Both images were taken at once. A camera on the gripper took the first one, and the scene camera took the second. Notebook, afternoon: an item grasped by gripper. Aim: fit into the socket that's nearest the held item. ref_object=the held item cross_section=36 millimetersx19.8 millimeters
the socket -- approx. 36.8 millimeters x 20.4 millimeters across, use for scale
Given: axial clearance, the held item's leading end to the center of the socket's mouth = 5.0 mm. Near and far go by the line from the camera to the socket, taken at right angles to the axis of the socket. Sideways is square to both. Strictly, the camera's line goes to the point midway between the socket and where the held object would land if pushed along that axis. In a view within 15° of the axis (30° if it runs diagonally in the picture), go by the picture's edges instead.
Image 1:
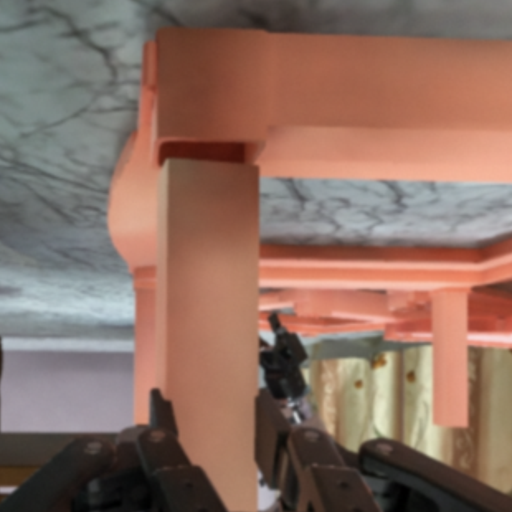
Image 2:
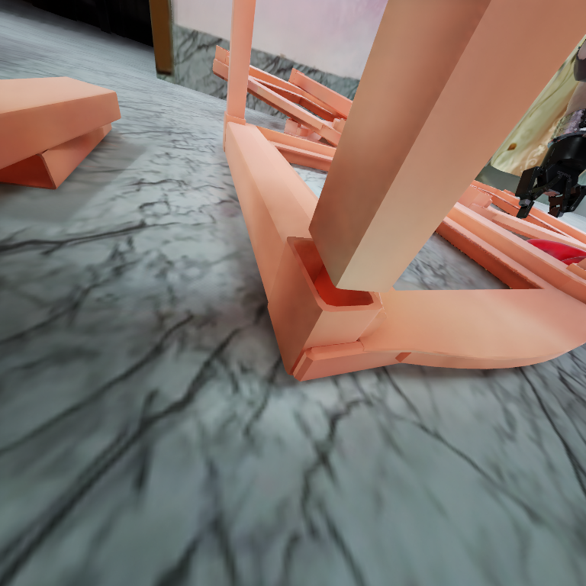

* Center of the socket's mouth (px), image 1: [205, 155]
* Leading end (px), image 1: [206, 173]
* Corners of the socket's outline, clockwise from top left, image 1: [159, 139], [262, 142], [246, 169], [155, 167]
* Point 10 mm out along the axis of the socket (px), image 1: [205, 181]
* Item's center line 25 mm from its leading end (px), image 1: [206, 237]
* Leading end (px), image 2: [343, 256]
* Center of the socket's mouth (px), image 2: [329, 268]
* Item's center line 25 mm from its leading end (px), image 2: [380, 185]
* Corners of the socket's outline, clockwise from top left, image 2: [290, 238], [333, 242], [378, 305], [324, 307]
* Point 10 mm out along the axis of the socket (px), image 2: [341, 245]
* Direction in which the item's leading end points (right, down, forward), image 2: [-0.27, 0.71, 0.65]
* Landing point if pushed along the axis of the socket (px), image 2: [338, 267]
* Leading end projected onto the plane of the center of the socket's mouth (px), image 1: [206, 161]
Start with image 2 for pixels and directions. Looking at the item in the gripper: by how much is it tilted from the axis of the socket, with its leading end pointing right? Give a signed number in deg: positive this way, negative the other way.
0
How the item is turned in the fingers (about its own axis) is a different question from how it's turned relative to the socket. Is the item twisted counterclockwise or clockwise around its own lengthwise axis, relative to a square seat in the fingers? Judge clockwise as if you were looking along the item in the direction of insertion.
Clockwise
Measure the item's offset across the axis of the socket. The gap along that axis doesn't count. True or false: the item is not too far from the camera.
False
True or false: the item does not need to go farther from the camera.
True
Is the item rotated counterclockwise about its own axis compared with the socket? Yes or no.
No
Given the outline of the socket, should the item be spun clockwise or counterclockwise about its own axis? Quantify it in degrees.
7 deg counterclockwise
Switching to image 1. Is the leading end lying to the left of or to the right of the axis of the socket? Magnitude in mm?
0.3 mm right
